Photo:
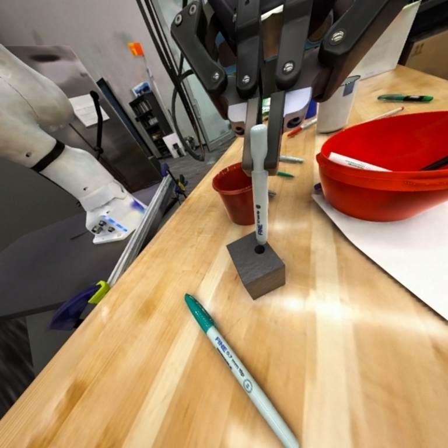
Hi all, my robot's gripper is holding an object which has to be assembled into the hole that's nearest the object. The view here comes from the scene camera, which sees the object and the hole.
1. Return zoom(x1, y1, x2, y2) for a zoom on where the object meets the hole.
zoom(200, 190, 300, 290)
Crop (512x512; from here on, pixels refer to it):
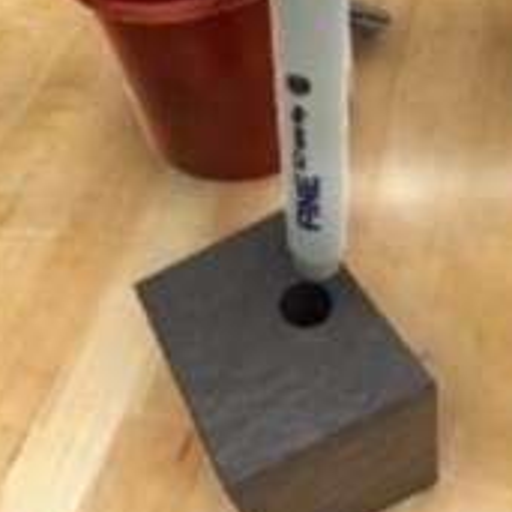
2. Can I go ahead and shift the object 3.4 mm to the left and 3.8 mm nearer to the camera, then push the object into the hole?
No. Swing the object's top 6 degrees to the left, pivoting on its leading end. Then make that move, and guide it straight in.
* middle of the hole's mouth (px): [305, 304]
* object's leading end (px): [317, 282]
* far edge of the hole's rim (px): [300, 282]
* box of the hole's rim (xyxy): [278, 281, 333, 328]
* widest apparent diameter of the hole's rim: 55 px
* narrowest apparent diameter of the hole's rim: 46 px
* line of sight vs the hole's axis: 32 degrees
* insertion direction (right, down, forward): [0.32, 0.66, 0.68]
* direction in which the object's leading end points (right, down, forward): [0.22, 0.66, 0.72]
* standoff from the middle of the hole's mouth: 1.4 mm
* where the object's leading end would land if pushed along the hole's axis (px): [318, 286]
